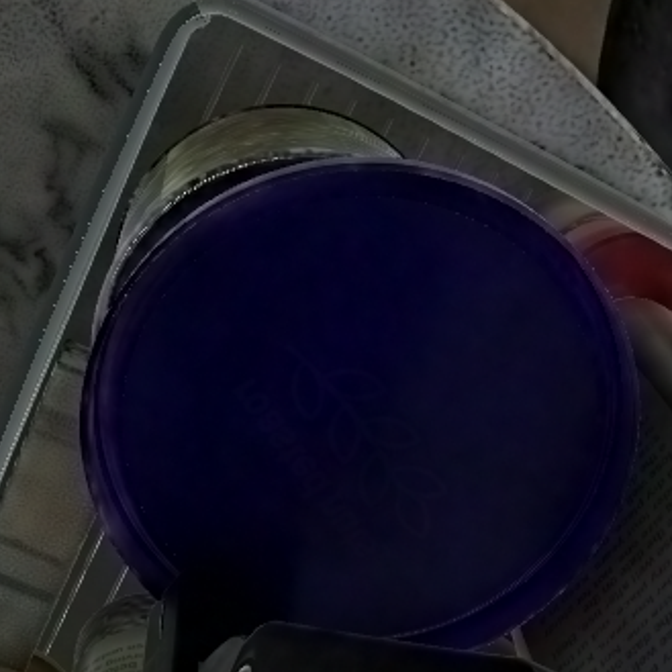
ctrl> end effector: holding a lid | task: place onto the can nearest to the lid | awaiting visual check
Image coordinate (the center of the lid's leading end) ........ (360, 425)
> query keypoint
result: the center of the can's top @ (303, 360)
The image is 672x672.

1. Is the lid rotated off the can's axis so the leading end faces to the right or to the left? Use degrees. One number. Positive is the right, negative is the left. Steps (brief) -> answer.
Leading end at (360, 425)
10 mm back along its center line: (365, 452)
If it were straight, that would be at (369, 454)
The difference has a component of 3.5 px to the left
At about 6.7 px/mm, that's 3.5 / 6.7 = 0.5 mm
Its tail end leans asin(0.5 / 10) = 3° that way, so its leading end points to the right
Answer: +3
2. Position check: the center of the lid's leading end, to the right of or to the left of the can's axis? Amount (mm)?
Right, 6.3 mm
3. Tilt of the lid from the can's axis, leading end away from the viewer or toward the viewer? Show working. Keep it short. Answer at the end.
Leading end at (360, 425)
10 mm back along its center line: (365, 452)
If it were straight, that would be at (369, 454)
The difference has a component of 2.7 px toward the viewer
At about 5.88 px/mm, that's 2.7 / 5.88 = 0.5 mm
Its tail end leans asin(0.5 / 10) = 3° that way, so its leading end points away from the viewer
Answer: Away
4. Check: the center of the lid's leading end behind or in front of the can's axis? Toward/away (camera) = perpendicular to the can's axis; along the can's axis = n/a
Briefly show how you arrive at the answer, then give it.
Leading end at (360, 425), can at (303, 360)
Gap along the axis ≈ 47.9 mm
Pushed straight on, it lands at (326, 323)
Its miss has a component of 28.8 px toward the viewer
Scale that way ≈ 4.64 px/mm
Offset = 28.8 / 4.64 = 6.2 mm
Answer: In front
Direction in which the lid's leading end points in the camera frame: [-0.07, -0.26, 0.96]
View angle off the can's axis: 22°
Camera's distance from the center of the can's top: 21.5 cm
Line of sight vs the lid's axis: 24°
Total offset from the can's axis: 8.8 mm
